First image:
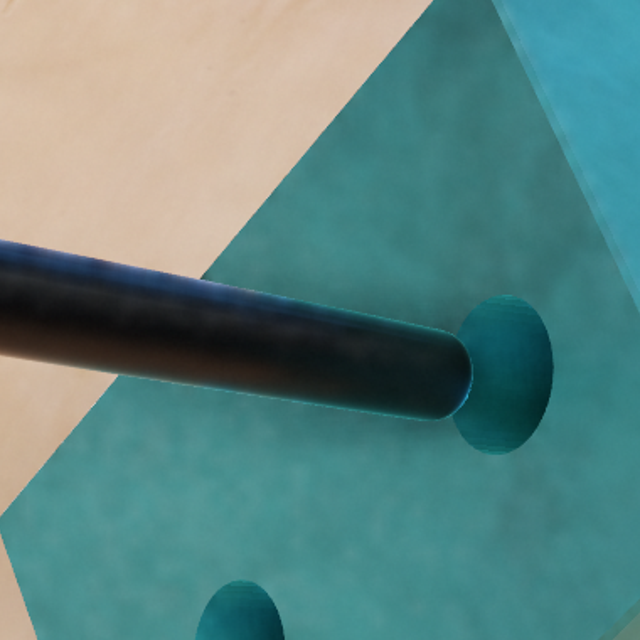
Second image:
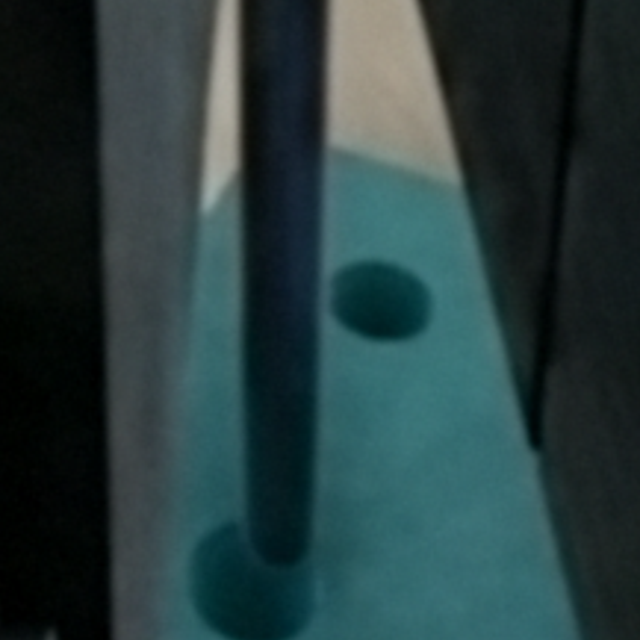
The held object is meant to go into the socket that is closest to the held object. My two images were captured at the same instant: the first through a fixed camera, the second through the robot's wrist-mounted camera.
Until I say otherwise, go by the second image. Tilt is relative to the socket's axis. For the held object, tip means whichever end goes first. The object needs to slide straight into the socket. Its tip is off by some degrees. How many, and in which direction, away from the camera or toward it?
3.7 degrees, away from the camera.
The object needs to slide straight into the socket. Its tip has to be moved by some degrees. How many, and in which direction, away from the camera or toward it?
3.7 degrees, toward the camera.
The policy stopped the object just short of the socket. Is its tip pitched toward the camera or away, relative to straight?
Its tip is pitched away from the camera.
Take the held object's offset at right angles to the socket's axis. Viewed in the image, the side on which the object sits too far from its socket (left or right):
Right
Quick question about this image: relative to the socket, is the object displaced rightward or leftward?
It's displaced rightward.
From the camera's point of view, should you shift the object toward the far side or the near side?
The near side
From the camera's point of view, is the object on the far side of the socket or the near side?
The far side
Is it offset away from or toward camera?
Away
